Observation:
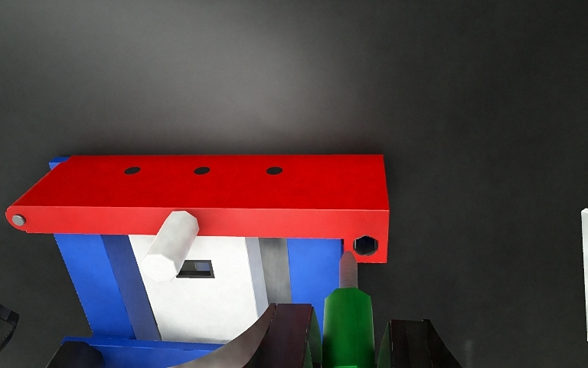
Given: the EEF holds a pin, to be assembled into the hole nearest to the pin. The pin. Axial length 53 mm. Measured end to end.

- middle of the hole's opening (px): (365, 246)
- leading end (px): (348, 253)
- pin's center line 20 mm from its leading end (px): (348, 293)
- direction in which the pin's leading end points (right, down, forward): [0.10, -0.51, 0.85]
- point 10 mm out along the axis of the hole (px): (366, 264)
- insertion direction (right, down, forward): [0.11, -0.51, 0.85]
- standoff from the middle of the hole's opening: 7.6 mm
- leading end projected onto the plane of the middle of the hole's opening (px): (348, 239)

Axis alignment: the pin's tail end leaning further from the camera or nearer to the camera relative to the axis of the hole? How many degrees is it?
0°

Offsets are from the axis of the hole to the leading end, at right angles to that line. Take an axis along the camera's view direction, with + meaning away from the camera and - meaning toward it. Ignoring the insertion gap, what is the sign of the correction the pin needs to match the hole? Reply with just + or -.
+
